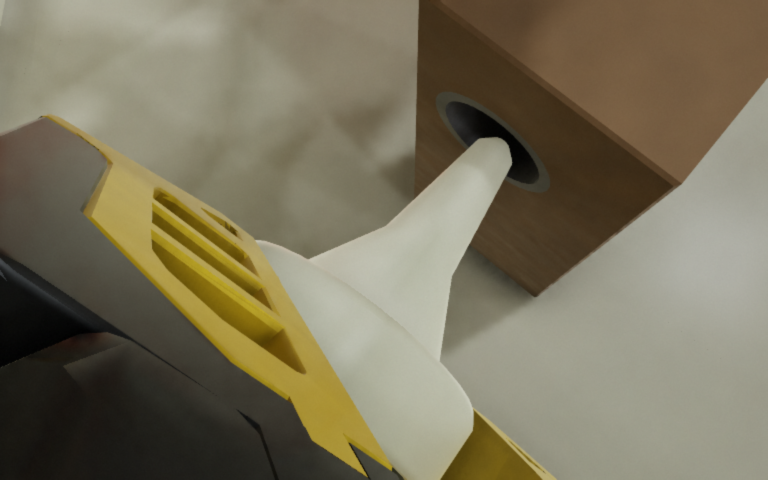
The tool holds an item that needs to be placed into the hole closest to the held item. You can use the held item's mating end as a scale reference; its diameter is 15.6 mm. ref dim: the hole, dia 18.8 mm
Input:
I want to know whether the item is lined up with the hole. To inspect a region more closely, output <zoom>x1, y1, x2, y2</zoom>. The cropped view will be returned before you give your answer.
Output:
<zoom>310, 80, 710, 480</zoom>
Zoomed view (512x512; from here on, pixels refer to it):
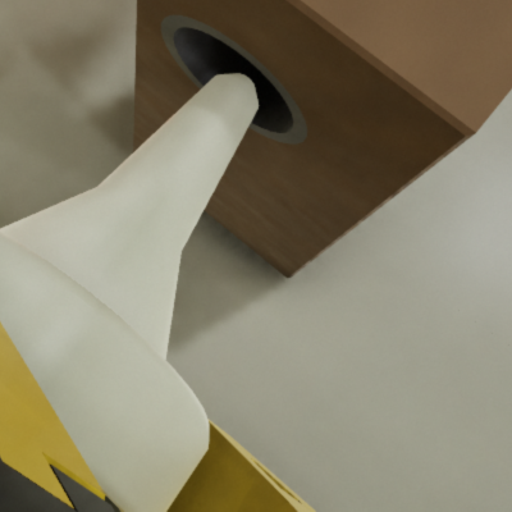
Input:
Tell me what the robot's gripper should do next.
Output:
Tilt the item's back end 3° left and 11° to the far side, pivoting on its leading end. Shift the item 1.2 mm left and 4.7 mm to the far side. Then push it straight in.
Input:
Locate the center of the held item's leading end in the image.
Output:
(244, 82)
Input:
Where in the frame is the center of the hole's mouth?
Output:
(232, 81)
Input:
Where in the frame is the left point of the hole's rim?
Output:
(174, 32)
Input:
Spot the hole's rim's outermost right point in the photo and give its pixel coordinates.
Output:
(290, 131)
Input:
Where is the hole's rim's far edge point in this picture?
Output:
(217, 99)
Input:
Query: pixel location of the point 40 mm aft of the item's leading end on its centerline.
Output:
(41, 347)
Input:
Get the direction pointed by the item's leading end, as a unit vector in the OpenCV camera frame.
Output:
[0.59, -0.74, 0.32]
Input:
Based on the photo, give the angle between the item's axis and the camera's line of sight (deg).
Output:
60°
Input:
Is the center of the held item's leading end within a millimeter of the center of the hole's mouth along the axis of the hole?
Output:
Yes
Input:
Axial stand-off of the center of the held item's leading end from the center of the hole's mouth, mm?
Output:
0.7 mm
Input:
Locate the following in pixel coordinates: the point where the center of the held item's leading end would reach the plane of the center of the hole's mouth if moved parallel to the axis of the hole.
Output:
(247, 78)
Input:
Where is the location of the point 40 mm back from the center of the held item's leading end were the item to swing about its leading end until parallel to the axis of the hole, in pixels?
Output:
(23, 339)
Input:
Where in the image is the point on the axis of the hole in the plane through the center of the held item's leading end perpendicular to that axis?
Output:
(228, 85)
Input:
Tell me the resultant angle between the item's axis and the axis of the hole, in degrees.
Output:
11°
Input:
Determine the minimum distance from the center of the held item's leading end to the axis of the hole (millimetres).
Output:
4.9 mm
